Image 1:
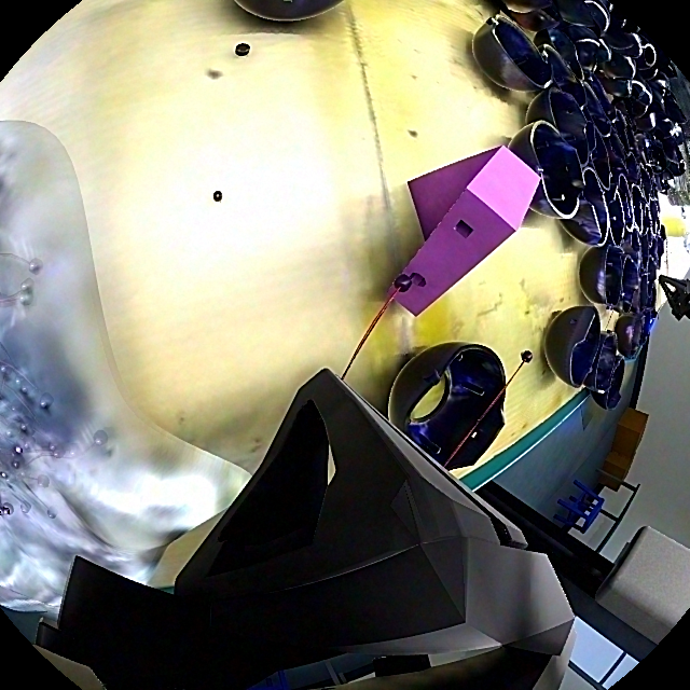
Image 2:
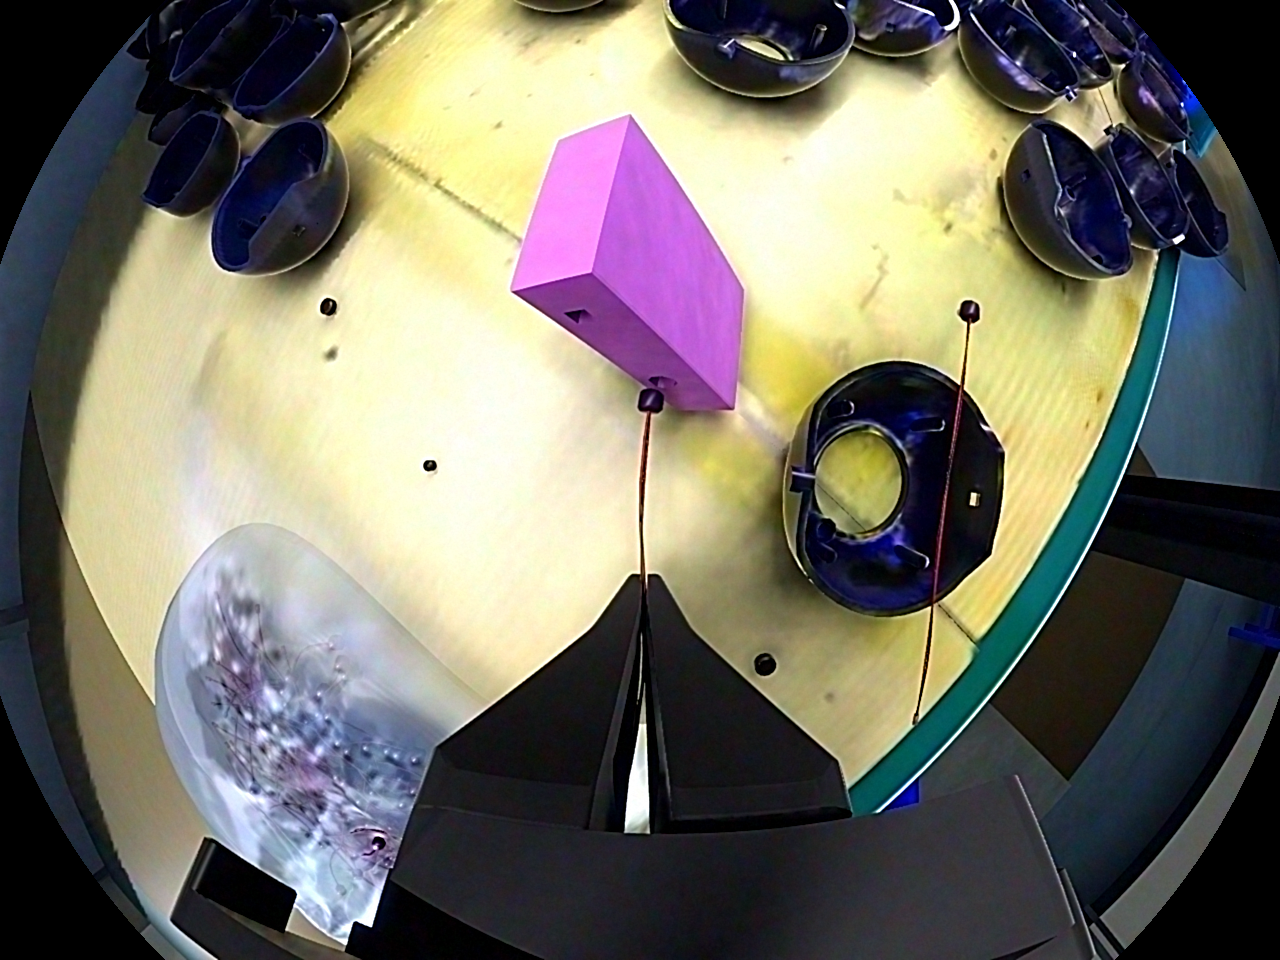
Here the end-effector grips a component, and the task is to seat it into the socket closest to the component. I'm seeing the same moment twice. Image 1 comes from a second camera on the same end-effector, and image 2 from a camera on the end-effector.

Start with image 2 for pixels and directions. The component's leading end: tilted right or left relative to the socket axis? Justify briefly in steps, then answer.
Leading end at [651, 391]
30 mm back along its center line: [641, 515]
If it were straight, that would be at [633, 514]
The difference has a component of 7.6 px right
At about 4.3 px/mm, that's 7.6 / 4.3 = 1.8 mm
Its tail end leans asin(1.8 / 30) = 3° that way, so its leading end points left
Final answer: Left
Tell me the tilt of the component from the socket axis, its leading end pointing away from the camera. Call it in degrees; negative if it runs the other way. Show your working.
If it were straight, the component would be seen about 72° from end-on
It's seen about 72° from end-on
Its tail end leans 72 - 72 = 0°
Final answer: 0
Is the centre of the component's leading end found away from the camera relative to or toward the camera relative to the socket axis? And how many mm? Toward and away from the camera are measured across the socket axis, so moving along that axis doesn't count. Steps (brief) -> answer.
Image 2: leading end at [651, 391], socket at [663, 382]
Image 1: leading end at [405, 278], socket at [417, 280]
Let g be the gap along the axis, d the offset away from image 2's camera, and s the offset to the right in image 2
s ≈ -2.7 mm
In image 2 it looks 2.7 mm out along the axis: 0.94 g + 0.33 d = 2.7
In image 1 it looks -4.1 mm across the axis (right is positive): -0.53 d + 0.85 s = -4.1
Solving: g = 1.7 mm, d = 3.4 mm
Final answer: Away, 3.4 mm
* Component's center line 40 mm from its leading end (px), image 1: [345, 362]
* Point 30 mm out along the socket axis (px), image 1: [372, 338]
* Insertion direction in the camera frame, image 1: [0.60, -0.74, 0.31]
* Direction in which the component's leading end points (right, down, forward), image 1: [0.56, -0.77, 0.29]
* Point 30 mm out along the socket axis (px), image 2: [646, 507]
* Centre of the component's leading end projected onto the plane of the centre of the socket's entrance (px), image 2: [652, 385]
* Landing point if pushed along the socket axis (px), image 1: [407, 275]
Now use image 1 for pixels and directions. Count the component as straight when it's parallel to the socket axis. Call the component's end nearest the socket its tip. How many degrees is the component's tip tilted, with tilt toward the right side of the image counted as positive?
-3°
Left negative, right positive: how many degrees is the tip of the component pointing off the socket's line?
-3°
